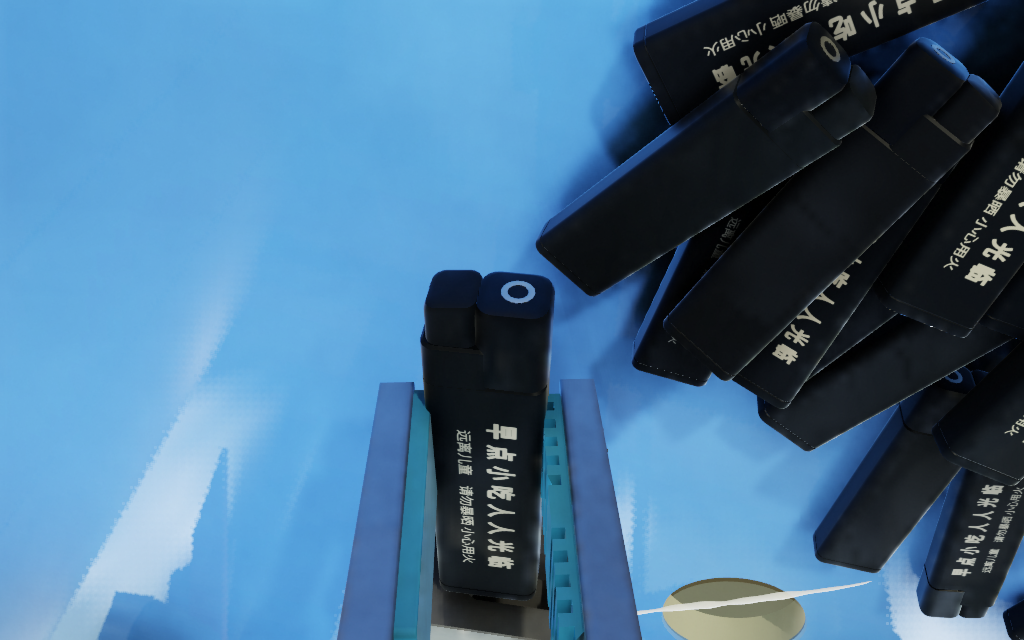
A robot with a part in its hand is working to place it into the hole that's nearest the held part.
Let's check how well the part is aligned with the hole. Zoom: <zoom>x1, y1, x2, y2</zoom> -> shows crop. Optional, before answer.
<zoom>230, 240, 630, 640</zoom>
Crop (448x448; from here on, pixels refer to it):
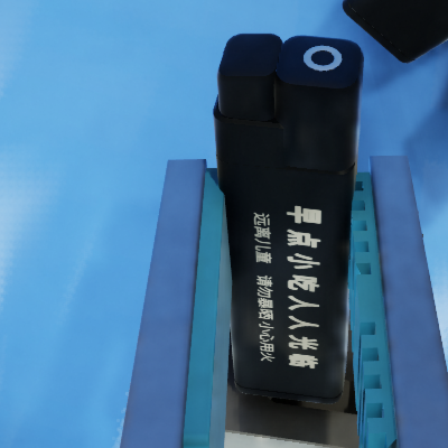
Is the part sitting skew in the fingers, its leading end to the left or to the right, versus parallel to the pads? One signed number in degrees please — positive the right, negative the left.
0
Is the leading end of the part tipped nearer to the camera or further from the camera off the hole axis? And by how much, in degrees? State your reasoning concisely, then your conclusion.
If it were straight, the part would be seen about 20° from end-on
It's seen about 32° from end-on
Its tail end leans 32 - 20 = 12° further from the camera, so its leading end points nearer to the camera
So: nearer, 12°
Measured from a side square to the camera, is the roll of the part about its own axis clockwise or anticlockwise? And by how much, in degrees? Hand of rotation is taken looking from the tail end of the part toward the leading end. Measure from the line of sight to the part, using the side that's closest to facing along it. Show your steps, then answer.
Across its leading end, its midline runs from (238, 368) to (344, 382)
Square to the camera, that would run from (237, 376) to (344, 374)
So it's rolled about 9° clockwise
So: clockwise, 9°
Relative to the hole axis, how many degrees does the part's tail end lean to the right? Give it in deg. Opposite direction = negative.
0
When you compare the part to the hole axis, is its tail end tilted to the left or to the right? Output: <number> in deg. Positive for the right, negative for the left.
0
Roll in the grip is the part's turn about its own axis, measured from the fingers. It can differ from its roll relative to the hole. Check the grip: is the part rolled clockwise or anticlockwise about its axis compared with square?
clockwise
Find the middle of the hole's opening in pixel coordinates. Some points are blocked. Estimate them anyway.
(323, 377)
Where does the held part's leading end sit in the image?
(291, 375)
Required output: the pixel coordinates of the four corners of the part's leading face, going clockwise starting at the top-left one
(243, 343), (347, 356), (341, 408), (232, 394)
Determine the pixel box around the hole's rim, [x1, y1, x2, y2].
[263, 340, 382, 417]
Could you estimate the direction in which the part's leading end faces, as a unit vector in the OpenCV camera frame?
[-0.01, 0.74, 0.67]
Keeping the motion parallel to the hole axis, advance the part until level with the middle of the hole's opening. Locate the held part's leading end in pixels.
(291, 380)
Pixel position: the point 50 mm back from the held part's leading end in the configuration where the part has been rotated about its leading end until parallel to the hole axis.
(285, 256)
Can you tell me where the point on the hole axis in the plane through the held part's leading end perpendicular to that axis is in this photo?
(324, 372)
